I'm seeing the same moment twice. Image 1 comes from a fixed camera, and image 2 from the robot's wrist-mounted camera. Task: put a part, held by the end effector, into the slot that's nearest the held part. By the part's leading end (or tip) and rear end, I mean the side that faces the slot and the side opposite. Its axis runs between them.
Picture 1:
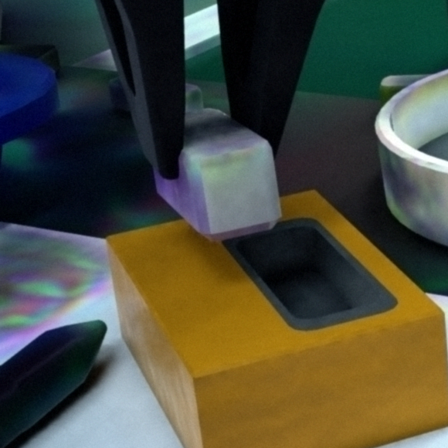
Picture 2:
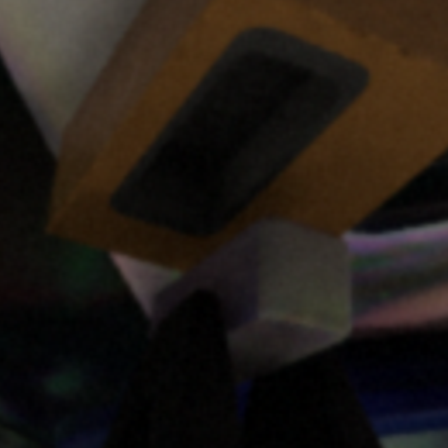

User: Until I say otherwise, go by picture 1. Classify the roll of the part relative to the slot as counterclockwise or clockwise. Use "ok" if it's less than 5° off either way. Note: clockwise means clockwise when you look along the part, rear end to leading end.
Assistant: ok
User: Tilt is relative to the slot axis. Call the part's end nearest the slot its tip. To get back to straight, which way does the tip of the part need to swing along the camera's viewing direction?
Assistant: Away from the camera
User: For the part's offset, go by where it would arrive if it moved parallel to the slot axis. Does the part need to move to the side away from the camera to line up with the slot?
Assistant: No
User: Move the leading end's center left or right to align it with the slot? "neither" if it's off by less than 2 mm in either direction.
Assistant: Right
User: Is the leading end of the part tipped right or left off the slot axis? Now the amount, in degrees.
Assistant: 1° right
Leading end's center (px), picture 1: (218, 213)
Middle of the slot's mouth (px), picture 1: (304, 269)
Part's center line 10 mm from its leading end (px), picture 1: (210, 160)
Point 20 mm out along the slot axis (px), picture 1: (292, 165)
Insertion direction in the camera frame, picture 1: [0.08, 0.93, 0.36]
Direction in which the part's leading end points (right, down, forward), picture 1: [0.12, 0.96, 0.26]
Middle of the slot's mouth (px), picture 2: (226, 149)
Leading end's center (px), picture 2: (243, 263)
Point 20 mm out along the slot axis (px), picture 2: (224, 275)
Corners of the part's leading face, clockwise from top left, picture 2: (152, 288), (265, 205), (352, 231), (226, 307)
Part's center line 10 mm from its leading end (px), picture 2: (240, 325)
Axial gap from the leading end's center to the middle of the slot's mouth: 8.3 mm
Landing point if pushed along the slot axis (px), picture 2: (243, 218)
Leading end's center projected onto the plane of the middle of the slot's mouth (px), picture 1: (223, 254)
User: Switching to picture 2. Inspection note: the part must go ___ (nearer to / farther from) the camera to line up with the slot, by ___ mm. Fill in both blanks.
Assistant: Nearer to, 18.0 mm
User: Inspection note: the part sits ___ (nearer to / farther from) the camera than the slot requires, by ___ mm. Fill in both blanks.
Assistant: Farther from, 18.0 mm
